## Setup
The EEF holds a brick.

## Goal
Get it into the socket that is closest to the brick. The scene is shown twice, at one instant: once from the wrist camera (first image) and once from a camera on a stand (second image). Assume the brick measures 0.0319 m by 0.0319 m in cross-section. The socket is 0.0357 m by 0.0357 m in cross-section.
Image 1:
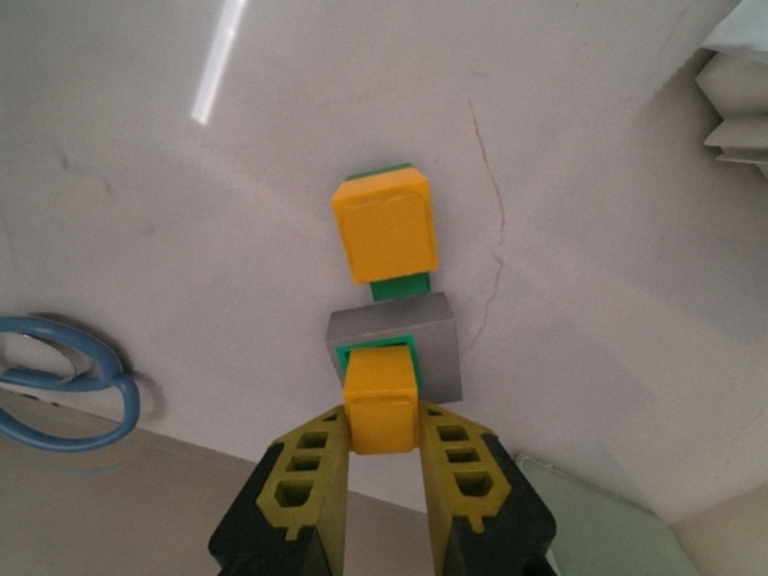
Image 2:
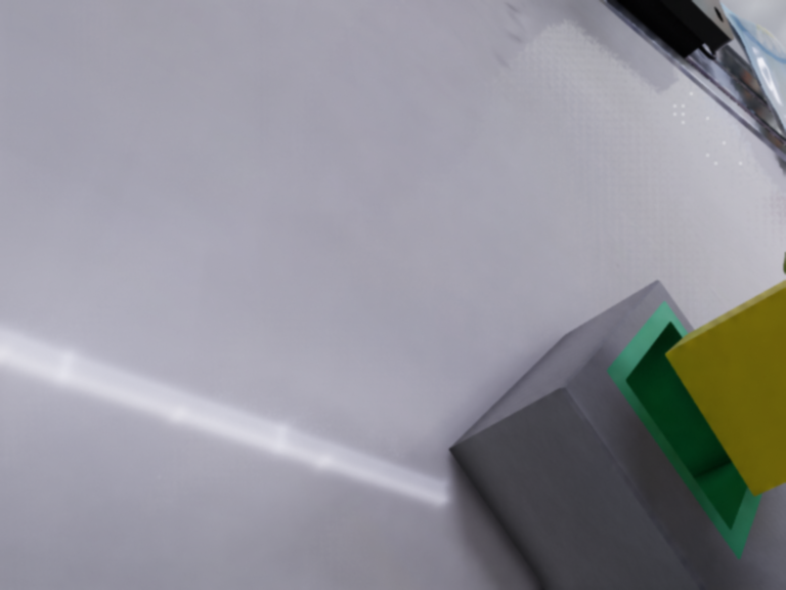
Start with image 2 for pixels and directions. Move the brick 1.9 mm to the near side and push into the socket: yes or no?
No. Swing the brick's tail end 12° to the near side, pivoting on its leading end. Roll it 8° counterclockwise, as seen from its tail end. Then make that move, and guide it straight in.
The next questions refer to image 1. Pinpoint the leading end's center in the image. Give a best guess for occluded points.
(381, 371)
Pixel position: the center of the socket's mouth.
(381, 369)
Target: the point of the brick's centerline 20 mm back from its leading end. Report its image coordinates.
(381, 394)
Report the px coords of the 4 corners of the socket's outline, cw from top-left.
(343, 352), (406, 341), (415, 385), (358, 394)
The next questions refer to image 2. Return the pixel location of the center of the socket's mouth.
(698, 417)
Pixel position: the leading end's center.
(716, 408)
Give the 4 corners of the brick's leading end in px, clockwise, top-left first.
(664, 354), (685, 335), (762, 457), (754, 497)
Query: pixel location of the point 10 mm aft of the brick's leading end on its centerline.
(760, 386)
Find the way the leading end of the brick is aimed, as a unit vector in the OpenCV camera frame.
[-0.75, 0.51, 0.41]
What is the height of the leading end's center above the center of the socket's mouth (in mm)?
3.7
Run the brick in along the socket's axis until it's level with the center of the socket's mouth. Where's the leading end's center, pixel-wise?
(701, 415)
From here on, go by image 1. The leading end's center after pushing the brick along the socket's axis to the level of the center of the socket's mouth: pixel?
(381, 367)
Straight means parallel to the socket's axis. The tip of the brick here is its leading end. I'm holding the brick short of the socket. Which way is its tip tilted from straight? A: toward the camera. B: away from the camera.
B
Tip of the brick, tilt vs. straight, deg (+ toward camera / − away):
-12°
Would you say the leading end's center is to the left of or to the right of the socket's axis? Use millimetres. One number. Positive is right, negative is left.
0.2
